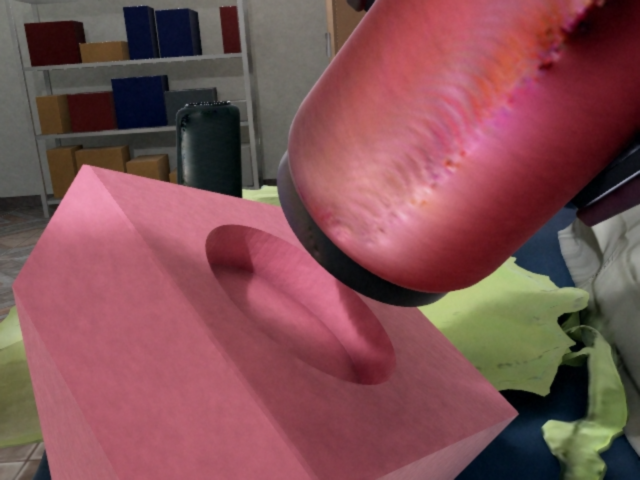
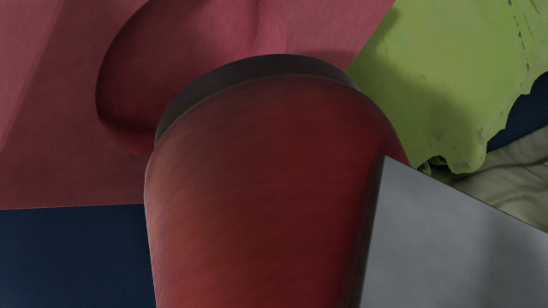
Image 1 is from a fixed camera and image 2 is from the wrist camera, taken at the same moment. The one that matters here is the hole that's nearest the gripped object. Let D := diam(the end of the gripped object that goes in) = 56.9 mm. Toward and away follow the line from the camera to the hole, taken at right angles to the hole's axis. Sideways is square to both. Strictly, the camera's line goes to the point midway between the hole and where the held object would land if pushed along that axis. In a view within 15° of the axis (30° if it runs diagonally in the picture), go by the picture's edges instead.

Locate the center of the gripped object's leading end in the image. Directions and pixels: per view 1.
[372, 215]
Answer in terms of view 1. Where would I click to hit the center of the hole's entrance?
[304, 298]
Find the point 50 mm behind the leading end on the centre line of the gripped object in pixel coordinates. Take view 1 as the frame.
[512, 56]
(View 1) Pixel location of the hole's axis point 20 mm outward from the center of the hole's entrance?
[351, 237]
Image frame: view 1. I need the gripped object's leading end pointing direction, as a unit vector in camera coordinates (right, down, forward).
[-0.48, 0.58, 0.66]
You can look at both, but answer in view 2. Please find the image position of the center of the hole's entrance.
[201, 75]
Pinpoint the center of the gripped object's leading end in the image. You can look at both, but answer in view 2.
[263, 139]
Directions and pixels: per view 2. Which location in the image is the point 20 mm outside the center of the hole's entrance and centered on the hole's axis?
[242, 120]
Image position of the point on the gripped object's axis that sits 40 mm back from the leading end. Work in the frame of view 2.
[304, 291]
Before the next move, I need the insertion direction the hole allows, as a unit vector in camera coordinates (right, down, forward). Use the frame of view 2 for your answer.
[-0.59, -0.64, 0.49]
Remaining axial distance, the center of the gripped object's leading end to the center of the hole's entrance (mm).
27.3 mm
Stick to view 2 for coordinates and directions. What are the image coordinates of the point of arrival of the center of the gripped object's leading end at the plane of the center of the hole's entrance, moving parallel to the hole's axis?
[204, 75]
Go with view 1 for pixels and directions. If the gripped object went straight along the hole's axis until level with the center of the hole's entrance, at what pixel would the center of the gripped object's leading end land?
[307, 297]
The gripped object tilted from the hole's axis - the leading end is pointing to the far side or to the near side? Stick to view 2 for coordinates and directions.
Far side
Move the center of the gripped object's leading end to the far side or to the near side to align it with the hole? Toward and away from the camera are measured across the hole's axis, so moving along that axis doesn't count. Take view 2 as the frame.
Near side
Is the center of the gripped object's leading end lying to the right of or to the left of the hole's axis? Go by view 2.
Right
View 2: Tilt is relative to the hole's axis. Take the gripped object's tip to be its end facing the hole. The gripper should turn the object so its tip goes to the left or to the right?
So the tip goes to the left.
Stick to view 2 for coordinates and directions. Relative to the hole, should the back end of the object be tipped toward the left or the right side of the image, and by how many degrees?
Toward the right side, 20 degrees
